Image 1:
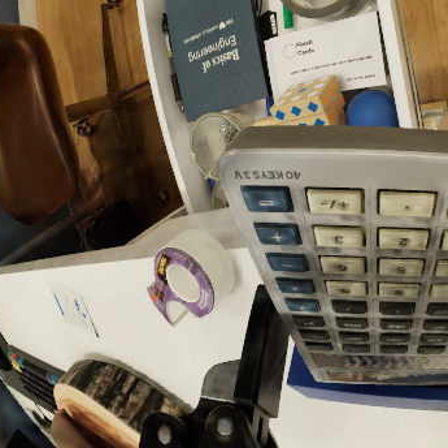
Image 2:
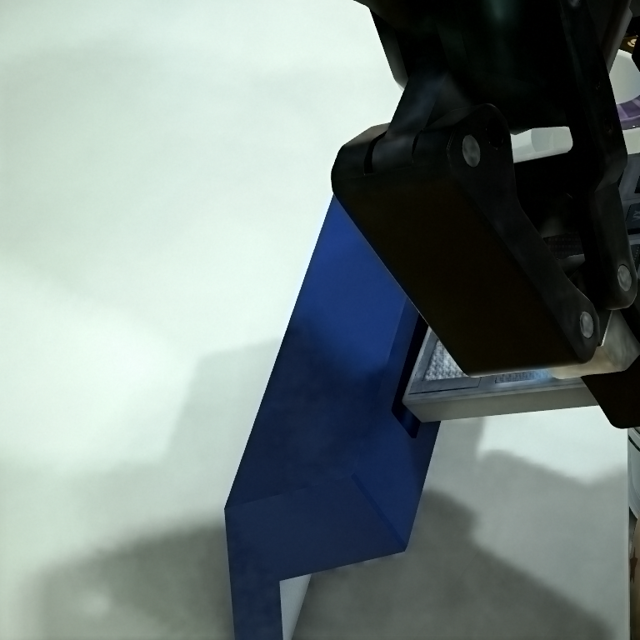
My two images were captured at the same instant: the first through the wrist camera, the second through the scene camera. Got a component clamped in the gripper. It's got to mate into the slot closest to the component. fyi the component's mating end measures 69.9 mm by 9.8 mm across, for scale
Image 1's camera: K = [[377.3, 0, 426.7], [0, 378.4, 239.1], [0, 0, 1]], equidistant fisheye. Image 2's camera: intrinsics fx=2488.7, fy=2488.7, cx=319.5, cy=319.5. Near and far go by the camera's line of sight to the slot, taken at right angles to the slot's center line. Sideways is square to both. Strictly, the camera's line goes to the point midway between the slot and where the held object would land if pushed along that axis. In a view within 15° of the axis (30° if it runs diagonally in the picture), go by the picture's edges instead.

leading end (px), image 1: (391, 375)
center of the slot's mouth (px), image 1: (402, 374)
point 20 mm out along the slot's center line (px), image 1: (396, 362)
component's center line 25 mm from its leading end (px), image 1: (392, 358)
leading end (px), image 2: (451, 298)
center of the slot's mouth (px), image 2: (432, 323)
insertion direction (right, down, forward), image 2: [-0.84, 0.25, 0.48]
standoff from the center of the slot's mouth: 5.5 mm
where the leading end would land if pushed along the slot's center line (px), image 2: (431, 304)
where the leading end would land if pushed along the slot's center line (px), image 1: (392, 378)
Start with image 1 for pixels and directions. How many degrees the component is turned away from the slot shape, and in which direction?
6.1° counterclockwise
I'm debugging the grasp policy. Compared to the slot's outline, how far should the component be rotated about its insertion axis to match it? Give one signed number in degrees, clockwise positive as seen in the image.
6.1°
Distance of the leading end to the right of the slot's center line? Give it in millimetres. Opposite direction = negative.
-4.8
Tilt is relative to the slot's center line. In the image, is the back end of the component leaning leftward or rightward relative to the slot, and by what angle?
Rightward, 9.0°
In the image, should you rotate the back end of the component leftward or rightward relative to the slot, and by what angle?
Leftward, 9.0°
